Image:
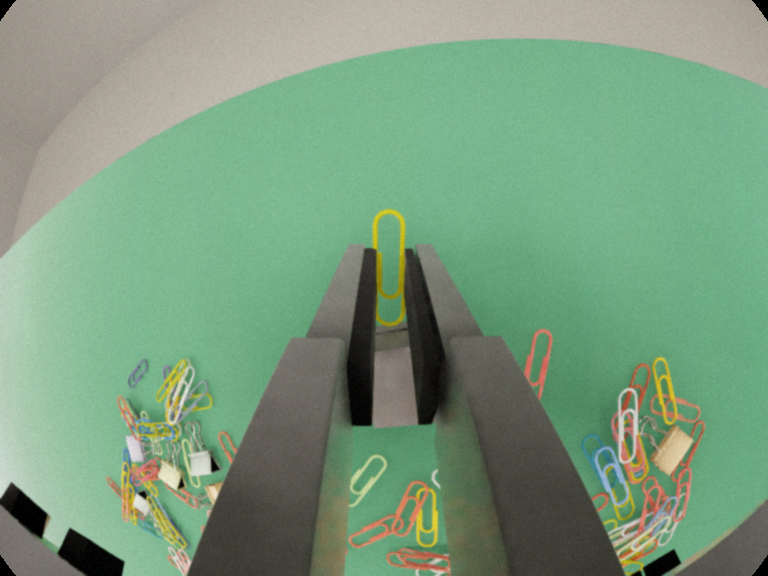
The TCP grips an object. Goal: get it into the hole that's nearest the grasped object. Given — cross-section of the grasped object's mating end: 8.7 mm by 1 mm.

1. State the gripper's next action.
Swing the object's tail end 13° left and 8° away from the camera, pivoting on its leading end. Twist it 4° clockwise, as seen from its tail end. Move the object 0.6 mm towards the camera. Then guide it straight in.
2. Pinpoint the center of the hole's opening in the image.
x=391, y=331
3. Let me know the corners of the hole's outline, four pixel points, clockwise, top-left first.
x=375, y=332, x=408, y=327, x=407, y=330, x=374, y=335
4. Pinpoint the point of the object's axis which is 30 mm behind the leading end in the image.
x=391, y=220
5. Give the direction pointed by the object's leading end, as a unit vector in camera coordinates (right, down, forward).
[-0.01, 0.89, 0.46]
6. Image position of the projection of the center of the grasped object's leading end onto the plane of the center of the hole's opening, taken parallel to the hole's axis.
x=390, y=330
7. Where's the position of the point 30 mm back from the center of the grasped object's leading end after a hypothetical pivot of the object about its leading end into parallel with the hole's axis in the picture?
x=360, y=220
